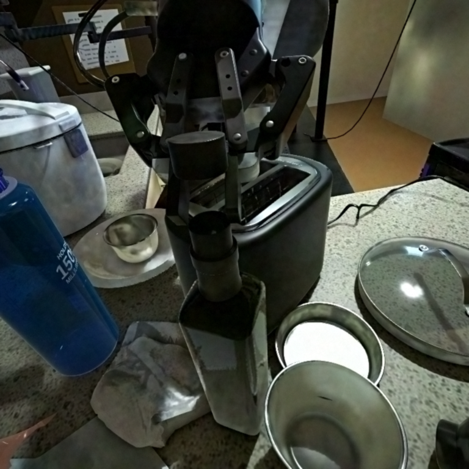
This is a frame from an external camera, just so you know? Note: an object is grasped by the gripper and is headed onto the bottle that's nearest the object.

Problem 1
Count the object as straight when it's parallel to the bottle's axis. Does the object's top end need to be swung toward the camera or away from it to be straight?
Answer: The top end needs to be swung toward the camera.

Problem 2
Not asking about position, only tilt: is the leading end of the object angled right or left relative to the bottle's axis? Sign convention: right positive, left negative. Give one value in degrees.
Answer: -1.1

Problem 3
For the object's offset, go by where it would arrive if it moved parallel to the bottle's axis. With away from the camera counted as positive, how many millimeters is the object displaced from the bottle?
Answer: 12 mm

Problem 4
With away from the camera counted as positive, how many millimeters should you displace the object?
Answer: -12 mm
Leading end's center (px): (201, 171)
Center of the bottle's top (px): (208, 221)
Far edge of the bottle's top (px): (207, 210)
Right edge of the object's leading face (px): (227, 168)
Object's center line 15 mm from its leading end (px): (197, 144)
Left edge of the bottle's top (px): (187, 225)
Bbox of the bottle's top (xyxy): [187, 210, 230, 235]
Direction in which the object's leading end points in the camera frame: [0.09, 0.85, 0.51]
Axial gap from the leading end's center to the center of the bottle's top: 26 mm
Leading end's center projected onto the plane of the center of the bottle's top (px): (208, 210)
